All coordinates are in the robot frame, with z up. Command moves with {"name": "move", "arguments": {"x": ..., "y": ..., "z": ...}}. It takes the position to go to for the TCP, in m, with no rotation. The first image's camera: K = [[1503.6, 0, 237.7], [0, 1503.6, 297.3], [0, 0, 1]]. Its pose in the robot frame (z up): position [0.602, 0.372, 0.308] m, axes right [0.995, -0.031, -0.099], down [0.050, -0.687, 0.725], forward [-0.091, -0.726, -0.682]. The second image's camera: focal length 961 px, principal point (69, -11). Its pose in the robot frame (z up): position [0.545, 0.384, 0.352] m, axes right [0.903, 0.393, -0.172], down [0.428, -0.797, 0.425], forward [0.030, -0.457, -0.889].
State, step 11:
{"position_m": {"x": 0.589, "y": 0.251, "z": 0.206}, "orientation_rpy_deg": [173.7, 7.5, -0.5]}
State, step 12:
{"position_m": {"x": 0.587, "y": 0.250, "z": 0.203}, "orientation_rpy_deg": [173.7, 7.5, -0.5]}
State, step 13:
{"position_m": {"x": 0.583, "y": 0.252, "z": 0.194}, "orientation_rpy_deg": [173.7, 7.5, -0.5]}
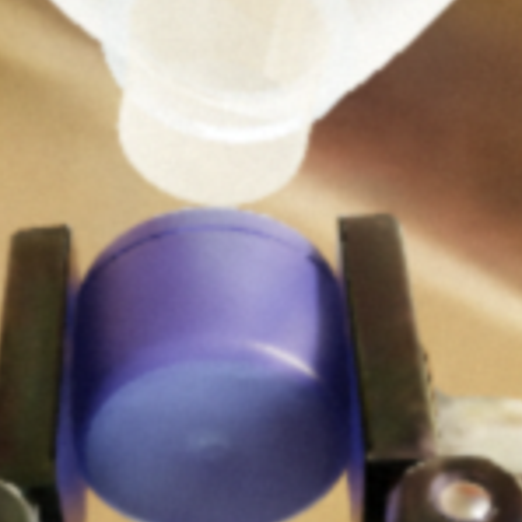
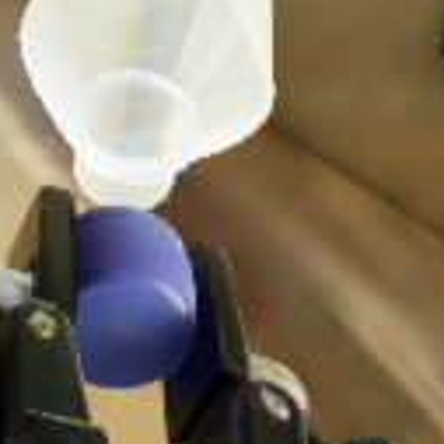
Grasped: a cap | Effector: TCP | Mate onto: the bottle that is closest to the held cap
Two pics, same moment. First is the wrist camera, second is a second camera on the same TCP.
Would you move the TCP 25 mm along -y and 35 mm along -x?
{"name": "move", "arguments": {"x": 0.548, "y": 0.227, "z": 0.194}}
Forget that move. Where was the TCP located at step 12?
{"x": 0.587, "y": 0.250, "z": 0.203}
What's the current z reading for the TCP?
0.194
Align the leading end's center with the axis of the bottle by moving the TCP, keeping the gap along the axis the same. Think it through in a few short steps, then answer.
Now at {"x": 0.583, "y": 0.252, "z": 0.194}
Move by {"x": -0.003, "y": 0.002, "z": 0.000}
x: 0.583 - 0.003 = 0.580
y: 0.252 + 0.002 = 0.254
z: 0.194 + 0.000 = 0.194
Final answer: {"name": "move", "arguments": {"x": 0.580, "y": 0.254, "z": 0.194}}
